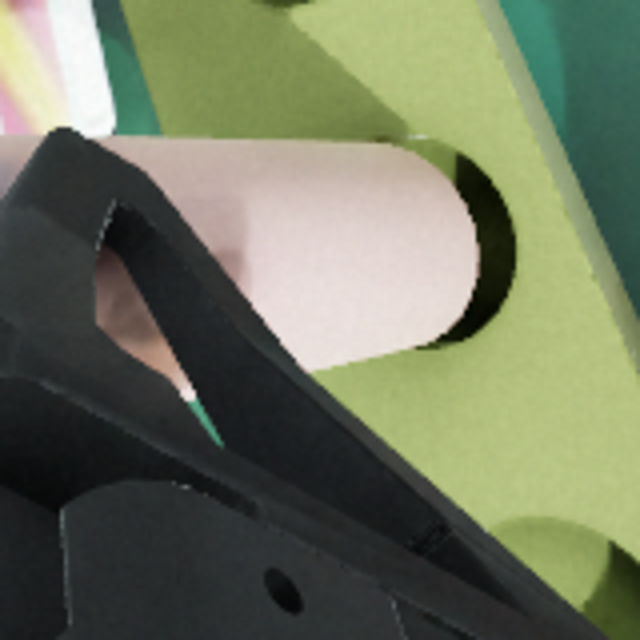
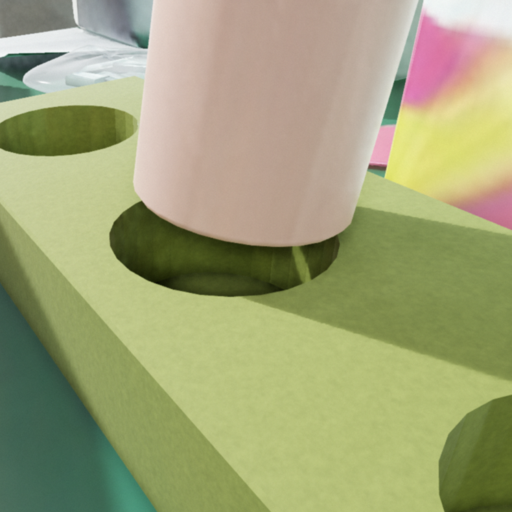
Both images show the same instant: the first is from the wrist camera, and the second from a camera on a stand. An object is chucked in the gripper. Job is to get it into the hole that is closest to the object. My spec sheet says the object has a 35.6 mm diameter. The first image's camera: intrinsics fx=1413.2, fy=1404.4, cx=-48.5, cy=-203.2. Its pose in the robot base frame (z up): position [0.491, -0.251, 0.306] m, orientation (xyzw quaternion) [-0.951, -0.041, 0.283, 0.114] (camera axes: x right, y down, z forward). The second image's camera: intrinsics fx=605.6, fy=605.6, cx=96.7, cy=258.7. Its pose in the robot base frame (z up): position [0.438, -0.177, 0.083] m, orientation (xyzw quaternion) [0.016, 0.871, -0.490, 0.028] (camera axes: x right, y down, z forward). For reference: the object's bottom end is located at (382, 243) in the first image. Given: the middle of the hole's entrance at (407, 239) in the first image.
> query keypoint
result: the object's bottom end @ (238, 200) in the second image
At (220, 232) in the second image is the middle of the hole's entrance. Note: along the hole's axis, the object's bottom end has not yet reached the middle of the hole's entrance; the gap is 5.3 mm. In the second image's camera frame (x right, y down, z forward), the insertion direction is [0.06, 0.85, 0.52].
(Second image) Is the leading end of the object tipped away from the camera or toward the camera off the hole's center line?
toward

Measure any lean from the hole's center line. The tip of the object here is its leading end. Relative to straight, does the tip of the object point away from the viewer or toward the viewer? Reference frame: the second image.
toward

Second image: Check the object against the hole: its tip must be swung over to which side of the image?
Right

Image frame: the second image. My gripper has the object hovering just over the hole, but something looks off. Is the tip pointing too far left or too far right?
Too far left.

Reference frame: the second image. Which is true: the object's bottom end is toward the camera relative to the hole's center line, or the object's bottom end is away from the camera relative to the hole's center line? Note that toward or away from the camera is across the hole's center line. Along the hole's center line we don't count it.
away

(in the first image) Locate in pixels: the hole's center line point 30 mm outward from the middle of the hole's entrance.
(359, 242)

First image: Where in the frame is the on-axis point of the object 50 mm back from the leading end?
(245, 257)

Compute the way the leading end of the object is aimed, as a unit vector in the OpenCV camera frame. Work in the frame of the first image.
[0.65, 0.19, 0.74]

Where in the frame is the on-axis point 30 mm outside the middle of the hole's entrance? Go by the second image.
(228, 51)

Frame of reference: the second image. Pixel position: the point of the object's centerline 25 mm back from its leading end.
(270, 44)

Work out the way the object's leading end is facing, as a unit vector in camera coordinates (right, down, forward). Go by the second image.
[-0.08, 0.88, 0.47]

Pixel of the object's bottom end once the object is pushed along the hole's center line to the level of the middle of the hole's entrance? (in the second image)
(236, 228)

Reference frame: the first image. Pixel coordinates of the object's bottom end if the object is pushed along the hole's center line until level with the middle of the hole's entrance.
(390, 243)

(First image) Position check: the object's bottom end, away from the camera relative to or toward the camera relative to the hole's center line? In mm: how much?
away, 3.2 mm

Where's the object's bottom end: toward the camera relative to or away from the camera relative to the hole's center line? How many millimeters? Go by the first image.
away, 3.2 mm
